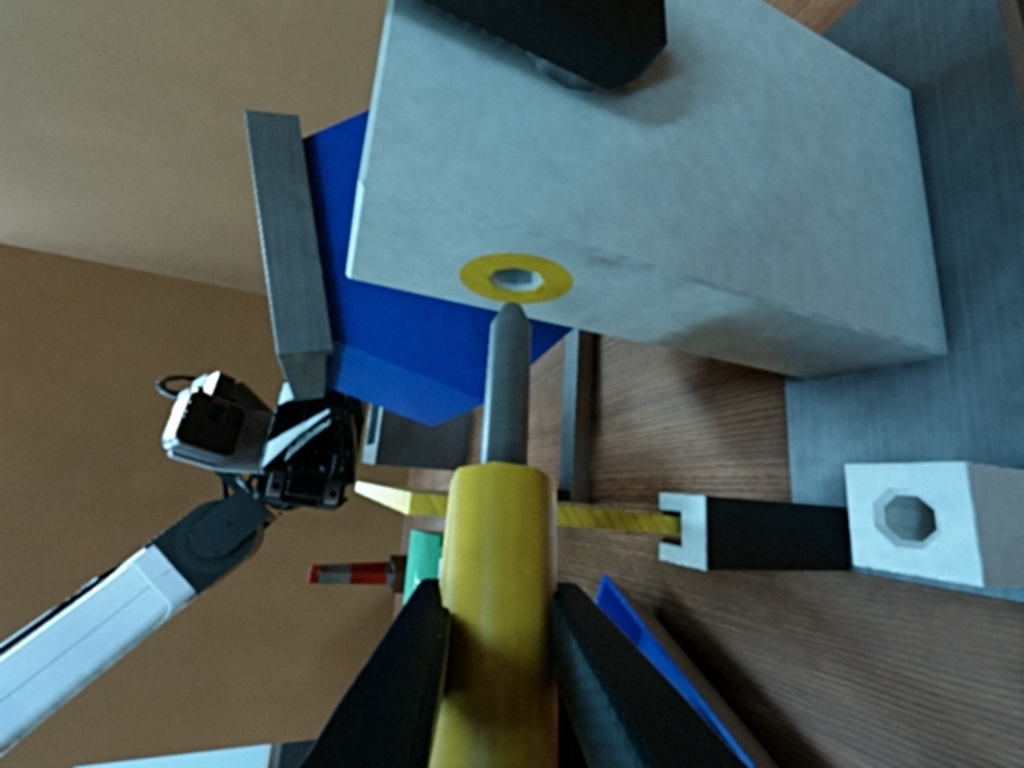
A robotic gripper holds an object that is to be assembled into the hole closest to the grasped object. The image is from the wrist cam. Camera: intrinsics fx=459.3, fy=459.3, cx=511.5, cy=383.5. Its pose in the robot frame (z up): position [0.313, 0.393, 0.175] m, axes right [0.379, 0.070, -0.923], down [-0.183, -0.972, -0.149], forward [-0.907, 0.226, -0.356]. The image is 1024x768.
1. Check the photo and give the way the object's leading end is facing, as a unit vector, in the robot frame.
[-0.29, 0.95, -0.09]
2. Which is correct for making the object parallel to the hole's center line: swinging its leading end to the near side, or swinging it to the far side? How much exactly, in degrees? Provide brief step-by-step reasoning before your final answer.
If it were straight, the object would be seen about 68° from end-on
It's seen about 50° from end-on
Its back end leans 68 - 50 = 18° to the near side, so its leading end points to the far side
So: near side, 18°
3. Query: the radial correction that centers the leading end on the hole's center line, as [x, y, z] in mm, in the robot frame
[-8.6, 0.0, -3.7]
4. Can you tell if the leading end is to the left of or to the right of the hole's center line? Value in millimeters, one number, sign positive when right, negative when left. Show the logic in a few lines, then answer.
Leading end at [512, 307], hole at [515, 281]
Gap along the axis ≈ 10.3 mm
Pushed straight in, it lands at [515, 261]
Its miss has a component of 1.6 px left
Scale that way ≈ 4.58 px/mm
Offset = 1.6 / 4.58 = 0.3 mm
So: -0.3
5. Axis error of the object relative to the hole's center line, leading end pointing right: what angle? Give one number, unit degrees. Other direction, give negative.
-1
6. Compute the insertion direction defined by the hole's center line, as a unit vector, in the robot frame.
[0.00, 1.00, 0.00]
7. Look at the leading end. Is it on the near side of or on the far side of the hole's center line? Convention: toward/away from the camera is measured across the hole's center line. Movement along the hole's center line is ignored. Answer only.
near side
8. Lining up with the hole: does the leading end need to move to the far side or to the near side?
far side
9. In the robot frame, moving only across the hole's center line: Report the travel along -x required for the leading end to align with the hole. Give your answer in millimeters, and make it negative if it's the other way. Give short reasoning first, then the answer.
Move right ≈ 0.4 mm, along [0.36, 0.00, -0.93]
Move to the far side ≈ 9.3 mm, along [-0.93, 0.00, -0.36]
x: 0.4 × 0.36 + 9.3 × -0.93 = -8.5 mm
So: 8.5
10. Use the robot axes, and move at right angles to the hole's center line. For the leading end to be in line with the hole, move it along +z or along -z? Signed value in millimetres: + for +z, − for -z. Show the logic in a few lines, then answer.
Move right ≈ 0.4 mm, along [0.36, 0.00, -0.93]
Move to the far side ≈ 9.3 mm, along [-0.93, 0.00, -0.36]
z: 0.4 × -0.93 + 9.3 × -0.36 = -3.7 mm
So: -3.7
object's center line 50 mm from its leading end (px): [498, 570]
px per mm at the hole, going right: 4.4
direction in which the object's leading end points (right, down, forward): [0.04, -0.86, 0.51]
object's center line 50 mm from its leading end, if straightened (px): [492, 569]
